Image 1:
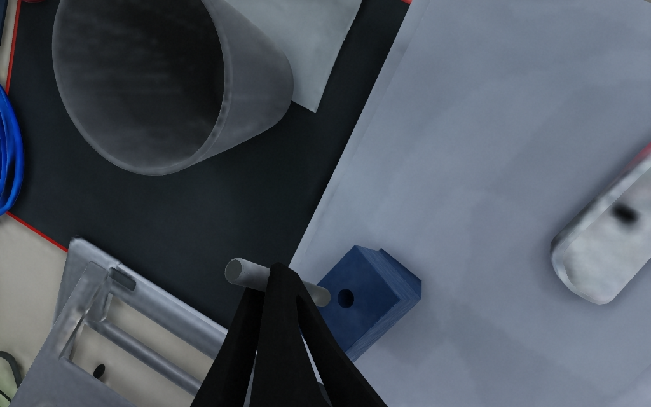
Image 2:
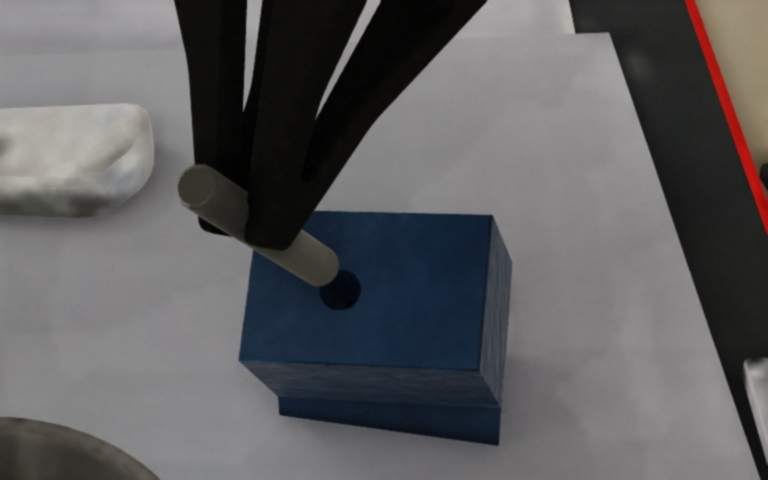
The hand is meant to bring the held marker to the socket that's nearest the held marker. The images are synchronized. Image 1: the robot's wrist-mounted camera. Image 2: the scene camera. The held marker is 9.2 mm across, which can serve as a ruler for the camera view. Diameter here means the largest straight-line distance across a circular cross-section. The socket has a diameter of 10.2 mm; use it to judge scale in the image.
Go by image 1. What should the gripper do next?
Tilt the held marker's rear end 8.2° toward the bottom of the picture and 2.2° to the far side, pivoting on its leading end. Shift the held marker 1.4 mm to the near side. Then guide it straight in.

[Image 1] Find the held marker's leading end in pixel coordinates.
(323, 297)

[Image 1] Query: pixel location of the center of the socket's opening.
(345, 298)

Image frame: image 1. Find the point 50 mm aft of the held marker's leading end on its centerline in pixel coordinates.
(260, 278)

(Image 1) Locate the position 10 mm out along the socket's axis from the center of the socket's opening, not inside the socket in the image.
(336, 298)

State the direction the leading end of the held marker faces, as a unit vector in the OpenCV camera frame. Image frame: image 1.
[0.47, 0.36, 0.80]

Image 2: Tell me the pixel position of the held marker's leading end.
(321, 267)

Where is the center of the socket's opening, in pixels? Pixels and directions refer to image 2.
(340, 290)

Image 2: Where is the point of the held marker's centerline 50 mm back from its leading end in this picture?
(228, 207)

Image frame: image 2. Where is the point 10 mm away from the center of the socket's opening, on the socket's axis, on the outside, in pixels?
(330, 276)

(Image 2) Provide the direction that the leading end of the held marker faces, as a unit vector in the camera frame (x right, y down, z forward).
[0.33, 0.25, 0.91]

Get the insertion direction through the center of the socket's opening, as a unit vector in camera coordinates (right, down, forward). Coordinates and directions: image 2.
[0.20, 0.33, 0.92]

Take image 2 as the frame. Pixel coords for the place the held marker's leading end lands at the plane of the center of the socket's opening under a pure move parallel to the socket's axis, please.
(342, 295)

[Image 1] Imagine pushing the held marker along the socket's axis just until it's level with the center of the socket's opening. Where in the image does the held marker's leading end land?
(343, 297)

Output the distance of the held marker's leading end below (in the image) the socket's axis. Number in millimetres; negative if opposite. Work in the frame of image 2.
1.4

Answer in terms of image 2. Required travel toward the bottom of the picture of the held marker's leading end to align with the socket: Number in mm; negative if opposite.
-1.4
